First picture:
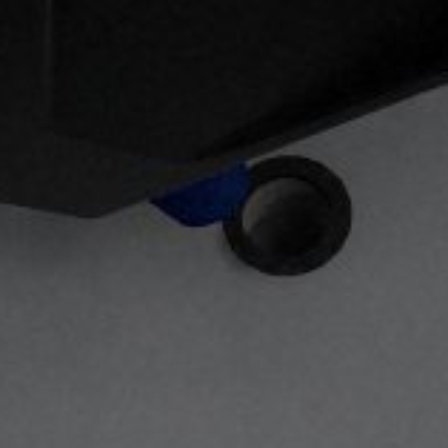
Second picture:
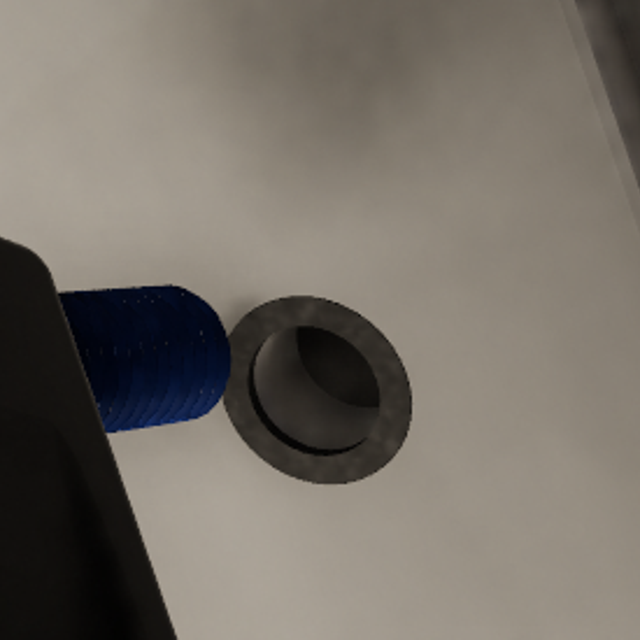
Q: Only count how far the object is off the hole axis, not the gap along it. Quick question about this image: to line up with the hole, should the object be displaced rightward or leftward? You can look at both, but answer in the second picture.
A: It should be displaced rightward.
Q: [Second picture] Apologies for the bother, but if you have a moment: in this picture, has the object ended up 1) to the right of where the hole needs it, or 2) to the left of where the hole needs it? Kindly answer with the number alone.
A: 2
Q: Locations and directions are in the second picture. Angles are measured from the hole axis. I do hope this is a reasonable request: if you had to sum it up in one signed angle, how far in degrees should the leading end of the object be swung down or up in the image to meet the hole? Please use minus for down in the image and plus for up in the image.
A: +13°
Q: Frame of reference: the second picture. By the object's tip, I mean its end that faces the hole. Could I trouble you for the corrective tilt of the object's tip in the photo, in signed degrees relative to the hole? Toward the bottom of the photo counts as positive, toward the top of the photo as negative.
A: -13°
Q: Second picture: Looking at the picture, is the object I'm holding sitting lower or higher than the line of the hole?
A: higher
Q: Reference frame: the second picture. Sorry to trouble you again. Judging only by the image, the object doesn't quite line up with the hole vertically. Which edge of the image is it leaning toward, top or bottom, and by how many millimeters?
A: Top, 6 mm
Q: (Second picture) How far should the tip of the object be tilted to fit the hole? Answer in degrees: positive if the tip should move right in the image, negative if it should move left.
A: -11°
